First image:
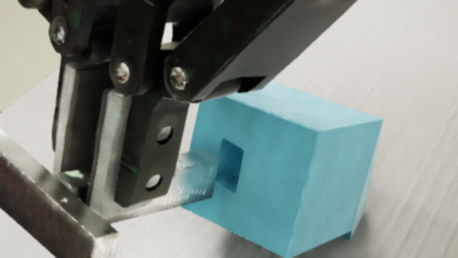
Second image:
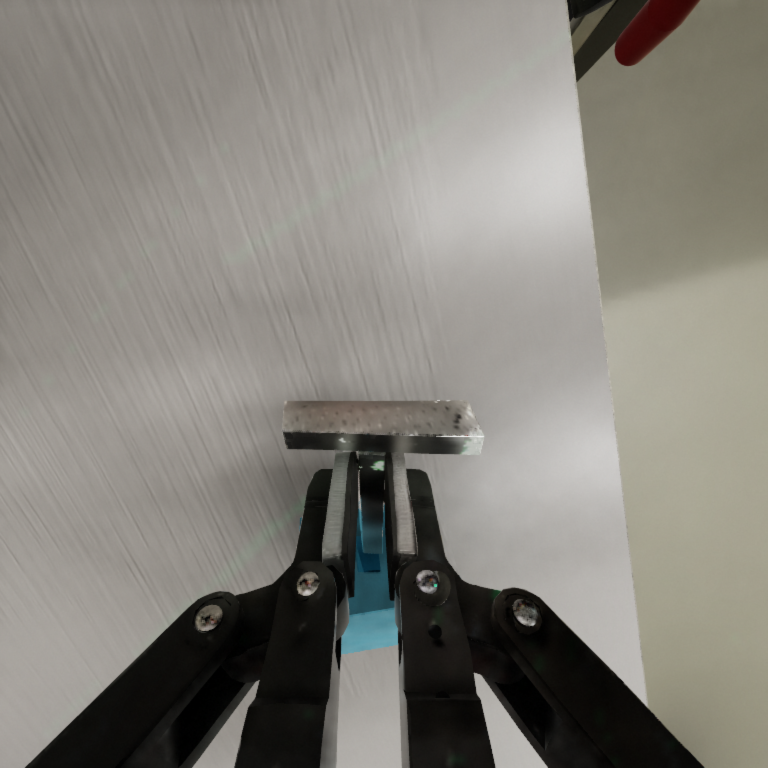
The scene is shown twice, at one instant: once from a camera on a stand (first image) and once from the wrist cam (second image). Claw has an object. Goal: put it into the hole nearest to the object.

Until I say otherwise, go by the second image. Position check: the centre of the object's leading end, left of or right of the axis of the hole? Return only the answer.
Right
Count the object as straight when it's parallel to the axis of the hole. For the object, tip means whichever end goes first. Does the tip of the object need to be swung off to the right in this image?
Yes.
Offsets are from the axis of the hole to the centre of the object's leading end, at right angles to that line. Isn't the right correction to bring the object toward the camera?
Yes
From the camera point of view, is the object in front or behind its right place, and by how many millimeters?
Behind, 2.3 mm
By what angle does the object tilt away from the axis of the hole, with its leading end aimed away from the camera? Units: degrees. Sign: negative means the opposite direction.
-1
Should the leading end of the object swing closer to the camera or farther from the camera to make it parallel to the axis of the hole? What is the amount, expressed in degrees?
Farther, 1°
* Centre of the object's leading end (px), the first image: [207, 173]
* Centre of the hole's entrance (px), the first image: [229, 165]
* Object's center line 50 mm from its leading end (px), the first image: [85, 197]
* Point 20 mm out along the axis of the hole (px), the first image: [192, 173]
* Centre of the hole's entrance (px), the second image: [366, 553]
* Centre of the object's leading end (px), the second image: [371, 538]
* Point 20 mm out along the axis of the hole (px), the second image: [360, 529]
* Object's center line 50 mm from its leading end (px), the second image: [369, 456]
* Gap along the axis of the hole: 7.1 mm
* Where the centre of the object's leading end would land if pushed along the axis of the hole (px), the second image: [372, 546]
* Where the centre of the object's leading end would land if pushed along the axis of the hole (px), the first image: [220, 170]
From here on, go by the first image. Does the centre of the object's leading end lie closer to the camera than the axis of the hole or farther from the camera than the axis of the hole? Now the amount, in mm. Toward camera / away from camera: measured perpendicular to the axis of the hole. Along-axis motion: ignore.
Farther, 3.7 mm
